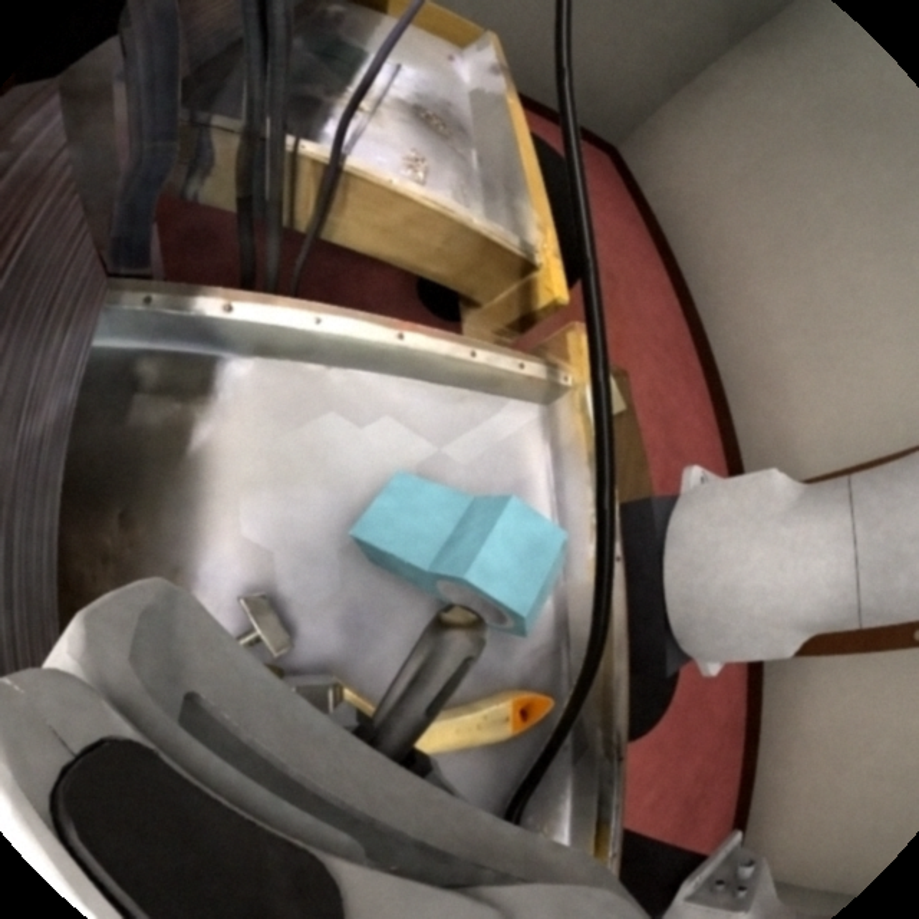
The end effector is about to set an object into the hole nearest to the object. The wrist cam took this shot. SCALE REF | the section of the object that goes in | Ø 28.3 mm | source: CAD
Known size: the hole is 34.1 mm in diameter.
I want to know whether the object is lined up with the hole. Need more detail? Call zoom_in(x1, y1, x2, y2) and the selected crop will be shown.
zoom_in(300, 530, 590, 820)
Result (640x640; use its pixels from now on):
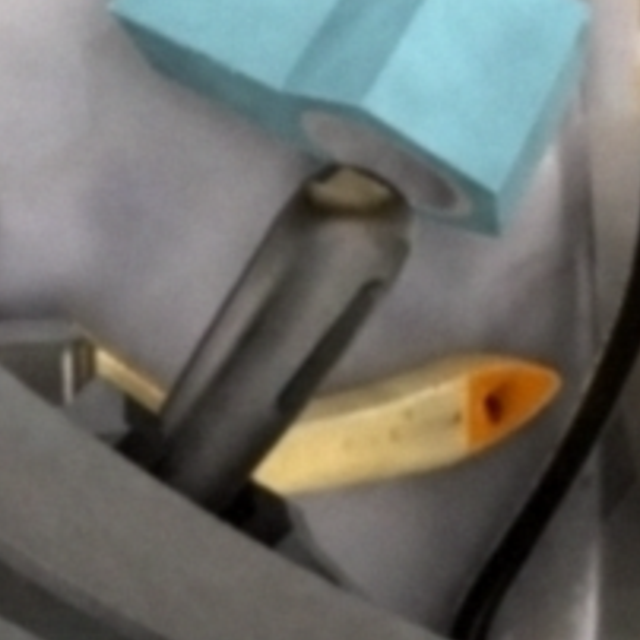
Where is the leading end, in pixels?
(379, 178)
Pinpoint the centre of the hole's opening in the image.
(384, 167)
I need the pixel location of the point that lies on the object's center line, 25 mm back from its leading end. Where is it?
(316, 277)
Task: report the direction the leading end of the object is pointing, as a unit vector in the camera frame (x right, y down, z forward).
[0.51, -0.69, 0.50]
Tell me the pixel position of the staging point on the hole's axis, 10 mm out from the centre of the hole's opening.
(360, 207)
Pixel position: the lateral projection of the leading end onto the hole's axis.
(381, 172)
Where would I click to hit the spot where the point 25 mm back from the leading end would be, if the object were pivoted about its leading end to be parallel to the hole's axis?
(318, 278)
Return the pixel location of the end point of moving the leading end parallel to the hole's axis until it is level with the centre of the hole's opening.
(382, 173)
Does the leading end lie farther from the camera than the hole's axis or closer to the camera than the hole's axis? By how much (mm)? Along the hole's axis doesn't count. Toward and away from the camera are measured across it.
Can't tell exactly from this view: somewhere between 3.0 mm closer and 8.0 mm farther. I'd look again from closer, or from another side.
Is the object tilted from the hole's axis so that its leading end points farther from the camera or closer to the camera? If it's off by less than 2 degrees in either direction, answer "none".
none
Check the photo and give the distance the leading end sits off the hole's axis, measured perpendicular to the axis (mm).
5.0
